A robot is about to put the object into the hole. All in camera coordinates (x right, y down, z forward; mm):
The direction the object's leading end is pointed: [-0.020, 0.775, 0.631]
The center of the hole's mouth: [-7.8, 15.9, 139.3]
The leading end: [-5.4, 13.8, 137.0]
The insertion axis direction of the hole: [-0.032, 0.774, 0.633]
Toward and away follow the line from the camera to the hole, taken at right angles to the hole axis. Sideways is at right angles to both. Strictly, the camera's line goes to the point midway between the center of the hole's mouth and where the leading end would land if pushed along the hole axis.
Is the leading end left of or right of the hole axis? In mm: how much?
2 mm right

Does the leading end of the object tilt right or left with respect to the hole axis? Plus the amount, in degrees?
1 degree right

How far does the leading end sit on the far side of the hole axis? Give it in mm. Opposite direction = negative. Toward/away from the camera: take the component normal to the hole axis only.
0
